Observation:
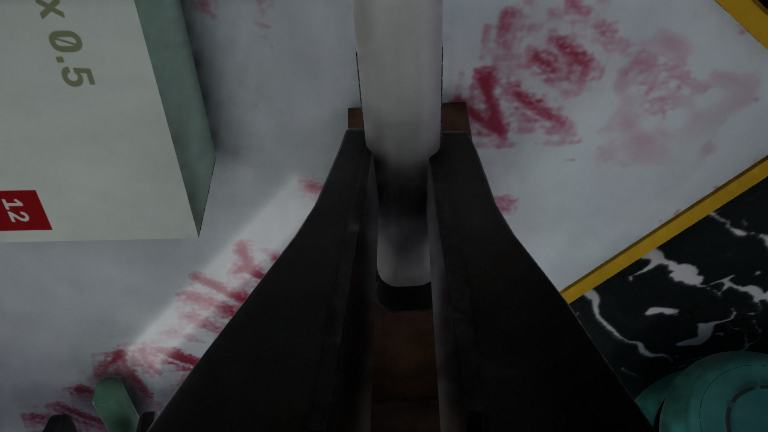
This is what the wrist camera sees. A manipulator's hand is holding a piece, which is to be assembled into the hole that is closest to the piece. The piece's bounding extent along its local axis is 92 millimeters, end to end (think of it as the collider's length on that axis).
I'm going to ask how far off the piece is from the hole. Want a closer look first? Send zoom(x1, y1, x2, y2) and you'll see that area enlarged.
zoom(260, 100, 570, 410)
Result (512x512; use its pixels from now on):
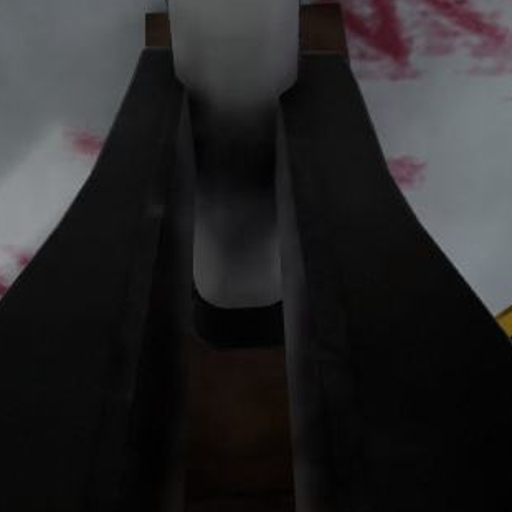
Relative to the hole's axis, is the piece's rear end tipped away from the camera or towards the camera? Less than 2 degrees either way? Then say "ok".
Towards
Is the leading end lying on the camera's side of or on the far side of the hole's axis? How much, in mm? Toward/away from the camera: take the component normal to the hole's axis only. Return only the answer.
5.3 mm to the far side
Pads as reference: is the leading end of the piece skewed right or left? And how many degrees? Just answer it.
0 degrees
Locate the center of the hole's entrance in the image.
(247, 315)
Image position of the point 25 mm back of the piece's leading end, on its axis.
(240, 175)
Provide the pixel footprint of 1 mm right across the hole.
7.7
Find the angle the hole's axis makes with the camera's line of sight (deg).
40
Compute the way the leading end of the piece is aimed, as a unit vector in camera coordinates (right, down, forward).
[0.04, 0.54, 0.84]
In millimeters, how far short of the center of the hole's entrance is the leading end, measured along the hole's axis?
1.2 mm
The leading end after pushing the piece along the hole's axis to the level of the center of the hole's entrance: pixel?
(244, 284)
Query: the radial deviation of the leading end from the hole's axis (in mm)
5.3
